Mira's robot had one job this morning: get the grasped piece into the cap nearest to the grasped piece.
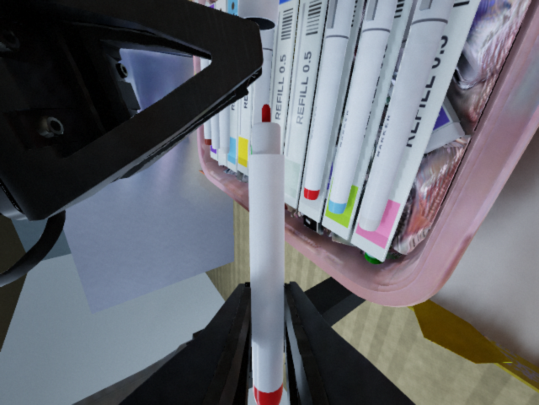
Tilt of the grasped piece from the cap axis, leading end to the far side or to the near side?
far side

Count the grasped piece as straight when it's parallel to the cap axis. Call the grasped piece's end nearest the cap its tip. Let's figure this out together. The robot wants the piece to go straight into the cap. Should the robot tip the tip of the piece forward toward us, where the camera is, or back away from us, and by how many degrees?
Forward toward us, 15 degrees.

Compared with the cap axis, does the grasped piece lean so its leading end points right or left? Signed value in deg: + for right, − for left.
-3

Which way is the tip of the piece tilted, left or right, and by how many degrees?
Left, 3 degrees

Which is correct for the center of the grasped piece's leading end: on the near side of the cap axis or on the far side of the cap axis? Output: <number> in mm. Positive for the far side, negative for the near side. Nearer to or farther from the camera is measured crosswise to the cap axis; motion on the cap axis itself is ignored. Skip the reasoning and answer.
-3.7

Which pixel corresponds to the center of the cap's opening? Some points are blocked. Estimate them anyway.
(257, 24)

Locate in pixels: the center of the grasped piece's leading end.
(266, 104)

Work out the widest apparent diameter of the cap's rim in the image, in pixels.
35

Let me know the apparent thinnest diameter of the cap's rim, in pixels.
12

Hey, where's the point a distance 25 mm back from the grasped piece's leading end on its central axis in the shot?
(266, 175)

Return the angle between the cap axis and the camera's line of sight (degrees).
74

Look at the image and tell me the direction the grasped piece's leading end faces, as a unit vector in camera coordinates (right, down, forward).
[0.00, -0.99, -0.12]

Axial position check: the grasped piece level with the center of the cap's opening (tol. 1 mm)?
no

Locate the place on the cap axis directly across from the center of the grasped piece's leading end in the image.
(255, 103)

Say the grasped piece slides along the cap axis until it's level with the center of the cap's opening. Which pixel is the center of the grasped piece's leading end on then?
(270, 21)
